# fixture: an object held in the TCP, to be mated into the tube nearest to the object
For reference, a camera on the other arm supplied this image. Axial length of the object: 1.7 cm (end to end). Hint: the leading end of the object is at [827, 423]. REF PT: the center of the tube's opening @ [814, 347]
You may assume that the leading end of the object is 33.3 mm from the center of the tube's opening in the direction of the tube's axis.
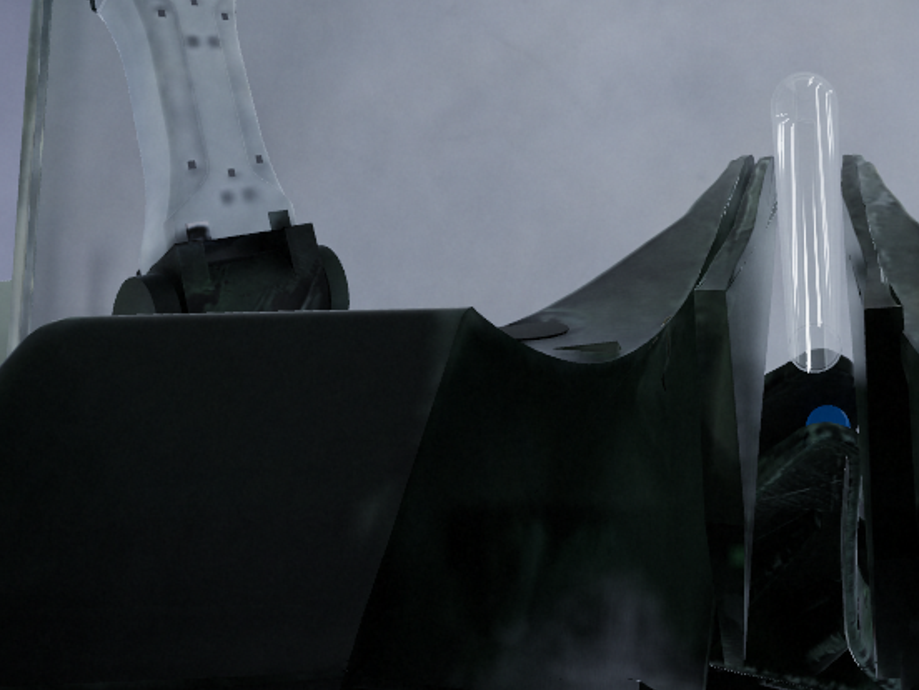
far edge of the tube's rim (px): [814, 324]
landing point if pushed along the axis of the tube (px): [825, 346]
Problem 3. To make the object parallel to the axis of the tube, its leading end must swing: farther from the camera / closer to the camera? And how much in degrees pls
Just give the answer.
0°
